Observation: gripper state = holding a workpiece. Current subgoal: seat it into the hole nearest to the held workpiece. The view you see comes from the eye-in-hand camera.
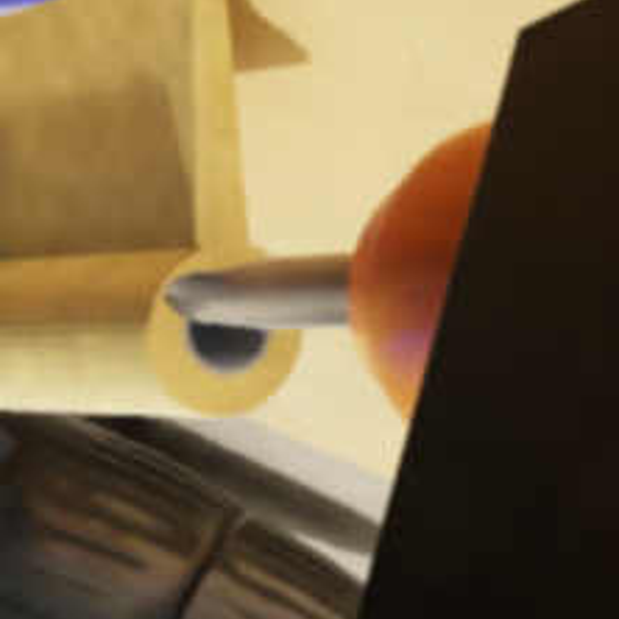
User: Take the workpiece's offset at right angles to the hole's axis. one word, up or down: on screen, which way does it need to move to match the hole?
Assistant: down
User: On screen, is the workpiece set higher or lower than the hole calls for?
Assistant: higher
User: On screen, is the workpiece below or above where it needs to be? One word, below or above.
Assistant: above
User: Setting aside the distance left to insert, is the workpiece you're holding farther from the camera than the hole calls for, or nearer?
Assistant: Nearer
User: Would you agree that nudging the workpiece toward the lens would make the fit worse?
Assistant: Yes
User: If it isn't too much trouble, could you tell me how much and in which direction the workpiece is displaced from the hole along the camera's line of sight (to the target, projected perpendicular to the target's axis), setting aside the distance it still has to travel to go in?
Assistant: 10 mm toward the camera
